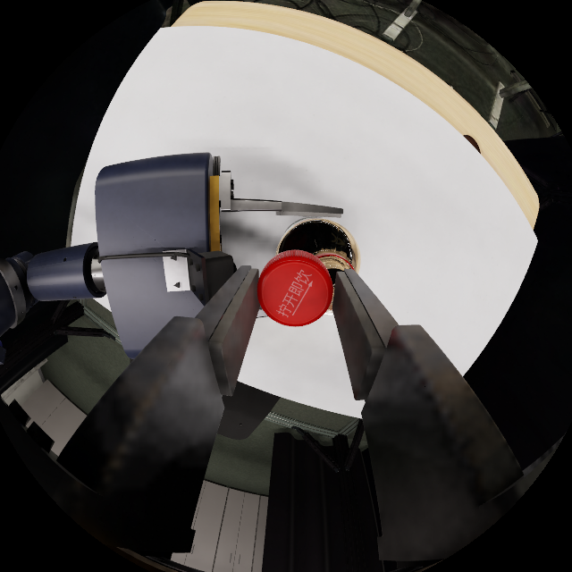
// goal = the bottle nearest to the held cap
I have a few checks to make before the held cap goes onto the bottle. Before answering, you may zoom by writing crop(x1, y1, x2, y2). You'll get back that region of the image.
crop(190, 180, 430, 420)
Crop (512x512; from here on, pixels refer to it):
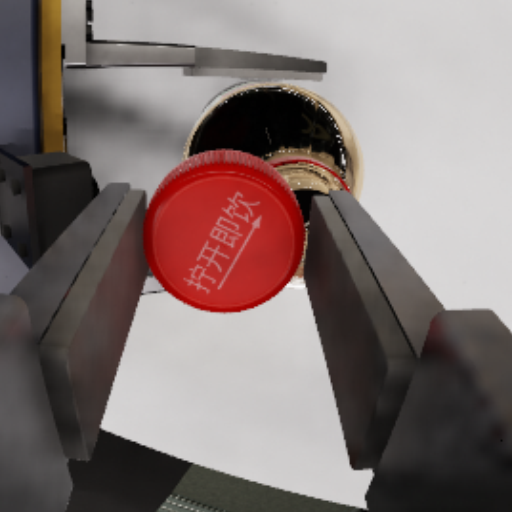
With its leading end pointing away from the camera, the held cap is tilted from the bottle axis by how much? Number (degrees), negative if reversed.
0
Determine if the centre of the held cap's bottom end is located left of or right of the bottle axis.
Left
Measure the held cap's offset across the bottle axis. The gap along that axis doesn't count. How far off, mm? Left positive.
15.1 mm
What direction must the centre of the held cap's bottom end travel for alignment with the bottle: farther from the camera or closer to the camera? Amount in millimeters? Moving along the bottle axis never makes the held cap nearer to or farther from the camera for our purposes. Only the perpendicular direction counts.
9.6 mm farther
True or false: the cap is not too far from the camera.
True
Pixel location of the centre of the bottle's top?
(303, 238)
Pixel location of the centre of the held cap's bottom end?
(224, 222)
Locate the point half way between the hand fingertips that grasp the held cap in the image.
(227, 233)
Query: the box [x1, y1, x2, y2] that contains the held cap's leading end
[150, 149, 297, 288]
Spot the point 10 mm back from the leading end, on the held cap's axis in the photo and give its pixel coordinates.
(223, 240)
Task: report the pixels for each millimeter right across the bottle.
4.6
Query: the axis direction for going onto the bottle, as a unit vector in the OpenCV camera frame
[0.03, -0.33, 0.94]
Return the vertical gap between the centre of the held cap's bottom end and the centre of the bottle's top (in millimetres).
4.8
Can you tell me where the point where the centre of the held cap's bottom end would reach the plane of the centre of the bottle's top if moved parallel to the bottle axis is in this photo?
(223, 215)
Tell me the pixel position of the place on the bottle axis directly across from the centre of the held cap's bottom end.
(306, 246)
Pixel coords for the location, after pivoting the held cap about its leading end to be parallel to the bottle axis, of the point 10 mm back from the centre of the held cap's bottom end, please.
(224, 240)
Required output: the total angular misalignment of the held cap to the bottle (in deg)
1
